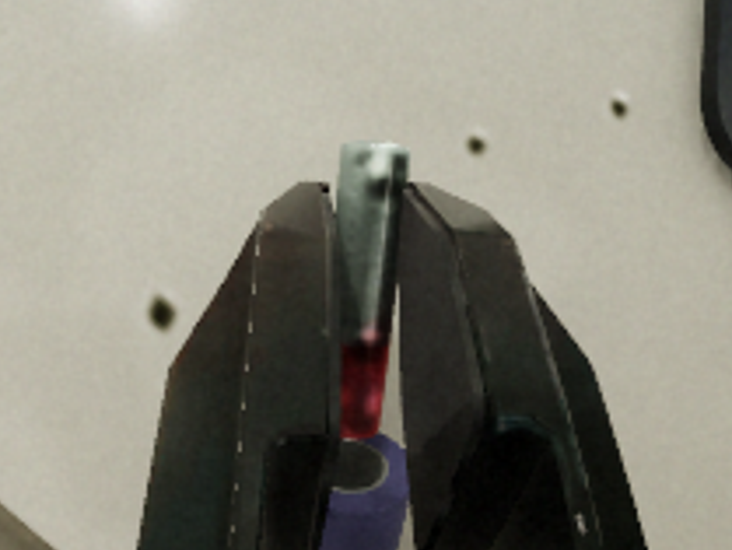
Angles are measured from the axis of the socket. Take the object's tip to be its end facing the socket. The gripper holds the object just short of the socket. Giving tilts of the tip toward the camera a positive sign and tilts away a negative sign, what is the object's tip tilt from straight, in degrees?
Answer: +17.5°
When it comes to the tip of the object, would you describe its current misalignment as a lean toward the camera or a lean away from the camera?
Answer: Toward
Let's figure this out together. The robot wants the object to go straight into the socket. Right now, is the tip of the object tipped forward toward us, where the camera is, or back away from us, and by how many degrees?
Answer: Forward toward us, 17.5 degrees.
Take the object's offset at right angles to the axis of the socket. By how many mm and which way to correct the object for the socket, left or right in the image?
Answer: 1.0 mm right
